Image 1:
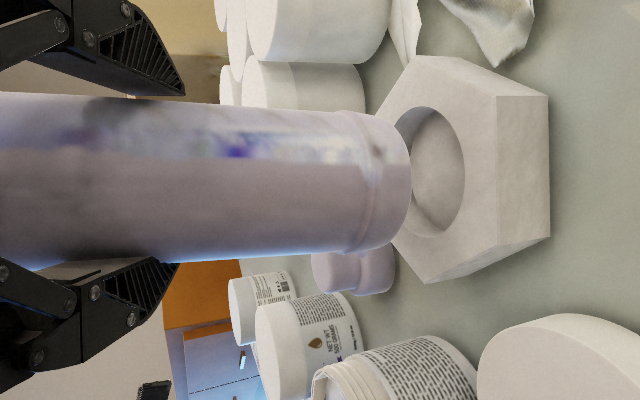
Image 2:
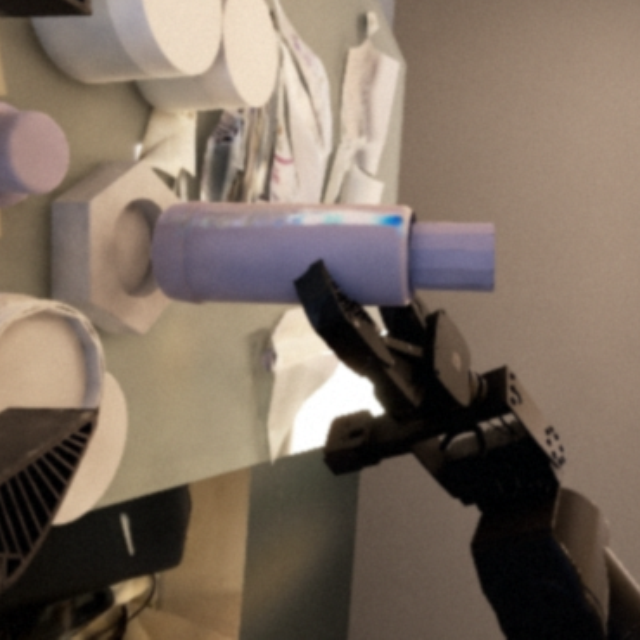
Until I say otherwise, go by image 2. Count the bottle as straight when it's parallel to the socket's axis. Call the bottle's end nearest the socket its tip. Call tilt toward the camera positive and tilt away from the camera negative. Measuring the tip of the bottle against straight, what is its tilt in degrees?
+5°
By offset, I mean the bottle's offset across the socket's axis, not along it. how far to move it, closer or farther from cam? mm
farther, 2.8 mm
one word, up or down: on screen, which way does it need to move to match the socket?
up
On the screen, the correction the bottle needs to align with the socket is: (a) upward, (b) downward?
(a) upward
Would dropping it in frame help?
No
